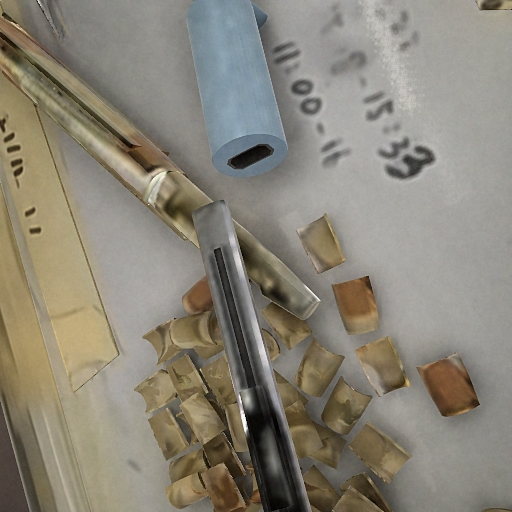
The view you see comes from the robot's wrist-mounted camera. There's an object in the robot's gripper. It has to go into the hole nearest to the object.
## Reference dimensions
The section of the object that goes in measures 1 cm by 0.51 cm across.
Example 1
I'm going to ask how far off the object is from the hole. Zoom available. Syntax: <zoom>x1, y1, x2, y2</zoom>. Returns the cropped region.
<zoom>110, 100, 350, 340</zoom>
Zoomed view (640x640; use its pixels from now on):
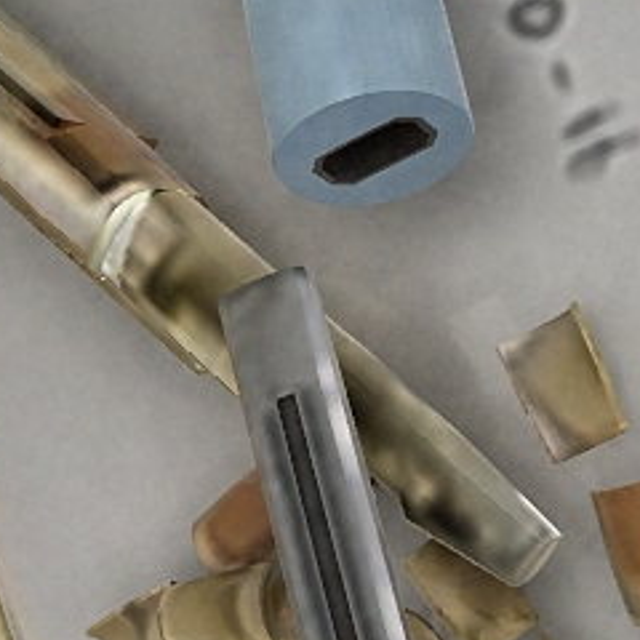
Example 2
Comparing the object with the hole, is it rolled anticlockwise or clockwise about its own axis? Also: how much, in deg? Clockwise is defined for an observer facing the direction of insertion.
Clockwise, 11 degrees
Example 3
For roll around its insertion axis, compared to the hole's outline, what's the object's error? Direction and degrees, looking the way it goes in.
Clockwise 11°
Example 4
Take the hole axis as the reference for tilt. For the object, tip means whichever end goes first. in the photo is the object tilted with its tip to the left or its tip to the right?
left
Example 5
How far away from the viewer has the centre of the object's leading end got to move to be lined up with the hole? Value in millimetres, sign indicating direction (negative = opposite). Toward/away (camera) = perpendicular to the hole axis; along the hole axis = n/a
-8.7
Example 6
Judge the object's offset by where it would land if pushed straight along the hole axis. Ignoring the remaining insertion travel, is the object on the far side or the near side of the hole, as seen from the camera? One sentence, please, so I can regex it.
It is on the far side.
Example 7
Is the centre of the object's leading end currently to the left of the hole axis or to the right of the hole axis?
Left
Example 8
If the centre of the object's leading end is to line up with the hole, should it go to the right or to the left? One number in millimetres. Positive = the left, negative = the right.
-13.4
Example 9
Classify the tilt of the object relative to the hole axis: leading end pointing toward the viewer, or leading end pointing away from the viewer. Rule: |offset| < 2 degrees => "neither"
neither
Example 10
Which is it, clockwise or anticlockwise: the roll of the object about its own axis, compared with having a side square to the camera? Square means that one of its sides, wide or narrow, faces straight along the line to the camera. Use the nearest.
Anticlockwise
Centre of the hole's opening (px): [374, 151]
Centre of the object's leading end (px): [265, 288]
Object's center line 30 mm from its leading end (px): [335, 562]
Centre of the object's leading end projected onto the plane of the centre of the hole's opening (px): [253, 221]
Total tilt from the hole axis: 4 degrees
